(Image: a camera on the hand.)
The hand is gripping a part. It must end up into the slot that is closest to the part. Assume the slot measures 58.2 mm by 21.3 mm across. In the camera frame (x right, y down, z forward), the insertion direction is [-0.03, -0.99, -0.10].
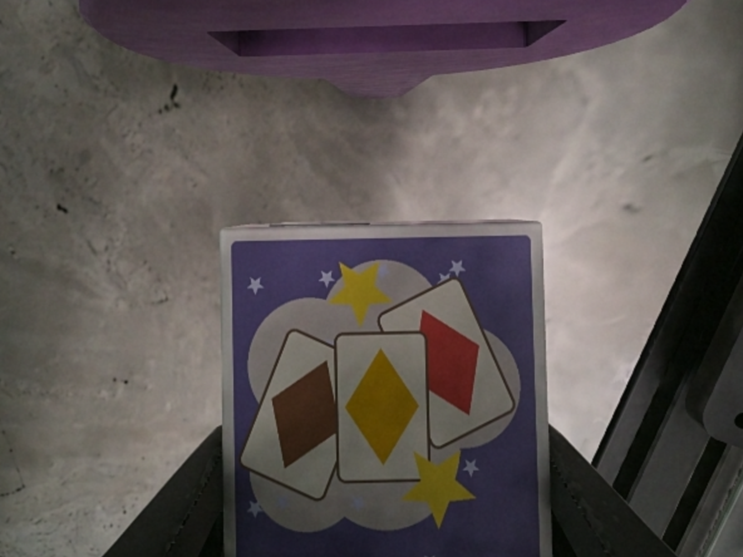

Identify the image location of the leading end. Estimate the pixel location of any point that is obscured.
(380, 221)
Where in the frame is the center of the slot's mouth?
(385, 40)
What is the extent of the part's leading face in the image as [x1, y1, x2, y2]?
[217, 217, 543, 226]
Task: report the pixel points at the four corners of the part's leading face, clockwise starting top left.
(217, 226), (245, 222), (513, 217), (543, 219)
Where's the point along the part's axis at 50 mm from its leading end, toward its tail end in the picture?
(385, 490)
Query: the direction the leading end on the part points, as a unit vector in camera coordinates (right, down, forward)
[-0.02, -1.00, 0.02]
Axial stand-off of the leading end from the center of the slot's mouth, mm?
33.0 mm
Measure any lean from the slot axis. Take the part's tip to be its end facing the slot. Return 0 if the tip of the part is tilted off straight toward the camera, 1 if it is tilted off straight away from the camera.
1
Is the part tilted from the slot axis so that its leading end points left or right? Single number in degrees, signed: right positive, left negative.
1
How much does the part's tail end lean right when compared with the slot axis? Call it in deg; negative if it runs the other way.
-1
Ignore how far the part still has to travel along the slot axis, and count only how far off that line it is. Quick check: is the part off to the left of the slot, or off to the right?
It's off to the left.
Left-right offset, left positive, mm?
2.0 mm
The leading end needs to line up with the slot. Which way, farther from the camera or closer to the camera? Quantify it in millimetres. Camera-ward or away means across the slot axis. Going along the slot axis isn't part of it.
farther, 0.3 mm
